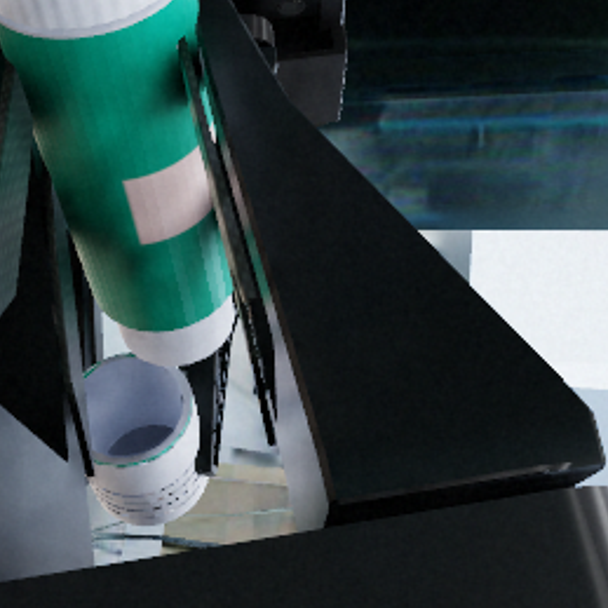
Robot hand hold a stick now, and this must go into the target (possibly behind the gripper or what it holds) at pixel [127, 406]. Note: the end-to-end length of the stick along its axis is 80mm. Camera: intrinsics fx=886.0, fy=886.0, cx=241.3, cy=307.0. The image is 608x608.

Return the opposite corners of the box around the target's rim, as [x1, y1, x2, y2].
[71, 358, 183, 457]

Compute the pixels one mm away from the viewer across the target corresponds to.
4.5

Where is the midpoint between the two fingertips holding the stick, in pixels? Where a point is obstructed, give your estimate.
x=108, y=27

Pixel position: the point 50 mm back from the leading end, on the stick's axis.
x=116, y=85

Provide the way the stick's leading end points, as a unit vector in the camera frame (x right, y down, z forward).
[0.10, 0.61, 0.79]

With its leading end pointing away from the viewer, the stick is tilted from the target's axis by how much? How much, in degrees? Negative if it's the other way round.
-2

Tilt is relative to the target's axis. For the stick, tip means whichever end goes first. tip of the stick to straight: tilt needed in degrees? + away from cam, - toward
+2°

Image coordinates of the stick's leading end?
x=177, y=318

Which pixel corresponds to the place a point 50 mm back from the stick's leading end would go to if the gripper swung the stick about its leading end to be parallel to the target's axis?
x=123, y=92

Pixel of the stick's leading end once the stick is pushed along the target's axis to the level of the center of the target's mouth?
x=191, y=378

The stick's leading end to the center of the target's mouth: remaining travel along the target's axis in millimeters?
20 mm

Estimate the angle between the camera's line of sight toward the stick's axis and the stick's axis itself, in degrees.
38 deg

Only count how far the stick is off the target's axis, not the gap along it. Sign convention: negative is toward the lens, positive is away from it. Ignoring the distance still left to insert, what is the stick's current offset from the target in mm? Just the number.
2

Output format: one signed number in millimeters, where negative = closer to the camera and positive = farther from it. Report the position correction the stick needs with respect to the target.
-2

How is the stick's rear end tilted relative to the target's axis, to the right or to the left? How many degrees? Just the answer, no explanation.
Left, 1 deg

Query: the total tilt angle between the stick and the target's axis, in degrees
2 deg
